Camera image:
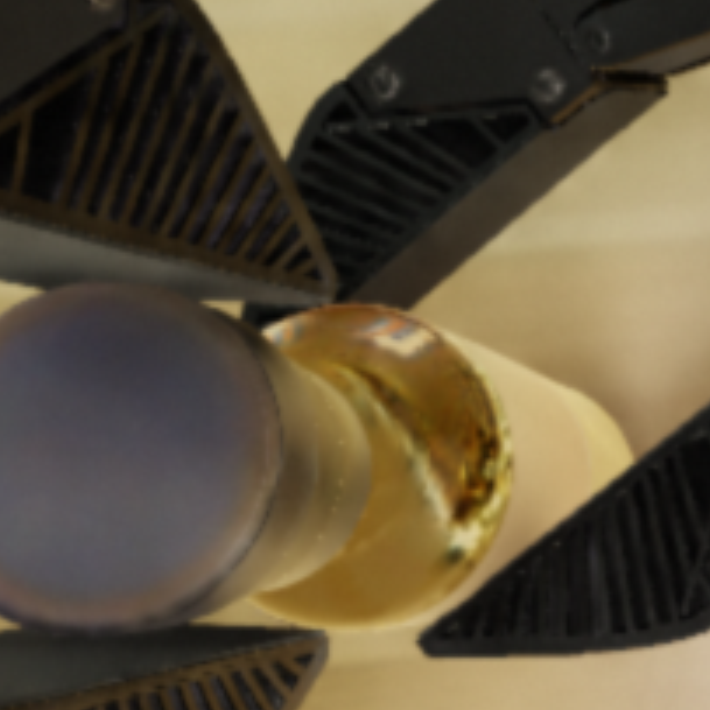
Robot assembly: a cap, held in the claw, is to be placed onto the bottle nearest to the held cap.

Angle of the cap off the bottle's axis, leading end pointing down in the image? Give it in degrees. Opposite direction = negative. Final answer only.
-0.3
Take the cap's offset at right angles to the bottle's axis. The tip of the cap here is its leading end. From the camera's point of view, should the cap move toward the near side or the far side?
Toward the far side.
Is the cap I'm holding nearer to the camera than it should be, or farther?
It's nearer than it should be.
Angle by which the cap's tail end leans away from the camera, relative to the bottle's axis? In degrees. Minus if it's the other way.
-1.4
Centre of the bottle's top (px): x=277, y=456
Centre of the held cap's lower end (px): x=254, y=475
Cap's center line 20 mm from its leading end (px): x=193, y=470
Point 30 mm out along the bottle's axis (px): x=183, y=442
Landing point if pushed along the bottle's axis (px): x=290, y=479
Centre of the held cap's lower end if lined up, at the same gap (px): x=241, y=451
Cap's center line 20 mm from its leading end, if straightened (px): x=189, y=468
